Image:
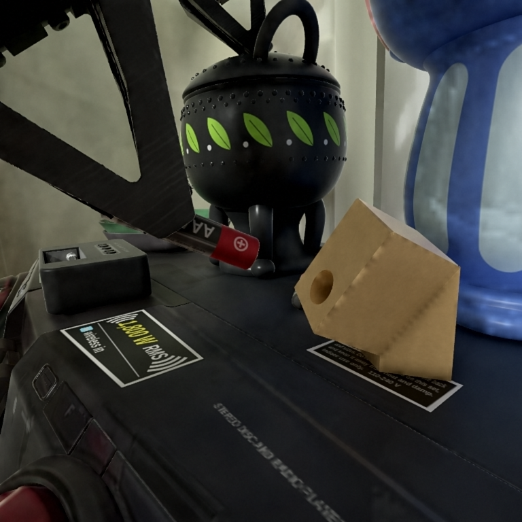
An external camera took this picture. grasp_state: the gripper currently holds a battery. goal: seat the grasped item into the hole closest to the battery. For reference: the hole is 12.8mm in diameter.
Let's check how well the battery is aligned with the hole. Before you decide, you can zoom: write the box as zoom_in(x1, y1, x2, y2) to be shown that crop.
zoom_in(160, 160, 380, 380)
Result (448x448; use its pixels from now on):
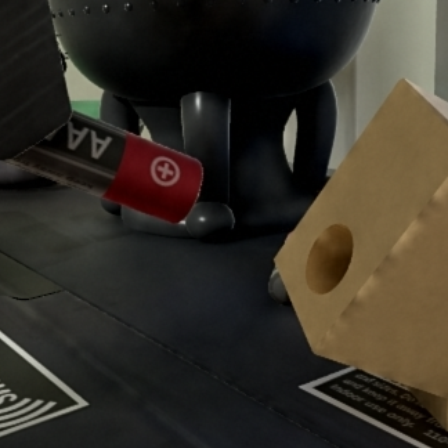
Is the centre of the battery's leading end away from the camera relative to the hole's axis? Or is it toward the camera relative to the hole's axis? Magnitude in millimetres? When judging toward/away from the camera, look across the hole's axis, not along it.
3.5 mm toward
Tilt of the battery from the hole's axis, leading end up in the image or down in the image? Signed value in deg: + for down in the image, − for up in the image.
-1.4
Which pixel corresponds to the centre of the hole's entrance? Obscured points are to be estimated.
(328, 258)
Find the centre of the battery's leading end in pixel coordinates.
(194, 195)
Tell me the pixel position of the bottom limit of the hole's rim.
(314, 293)
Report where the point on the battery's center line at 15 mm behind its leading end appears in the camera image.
(103, 160)
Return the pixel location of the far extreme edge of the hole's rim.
(310, 251)
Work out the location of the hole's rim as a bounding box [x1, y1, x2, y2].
[305, 223, 353, 294]
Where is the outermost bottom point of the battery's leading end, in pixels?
(183, 226)
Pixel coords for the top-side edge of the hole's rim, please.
(342, 223)
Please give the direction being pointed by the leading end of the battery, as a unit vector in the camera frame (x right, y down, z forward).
[0.87, 0.33, 0.37]
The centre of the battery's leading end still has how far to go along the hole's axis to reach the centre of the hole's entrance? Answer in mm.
28.4 mm
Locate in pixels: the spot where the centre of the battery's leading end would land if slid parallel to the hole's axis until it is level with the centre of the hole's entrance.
(342, 255)
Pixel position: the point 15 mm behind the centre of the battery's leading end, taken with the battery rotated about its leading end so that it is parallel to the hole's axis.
(104, 158)
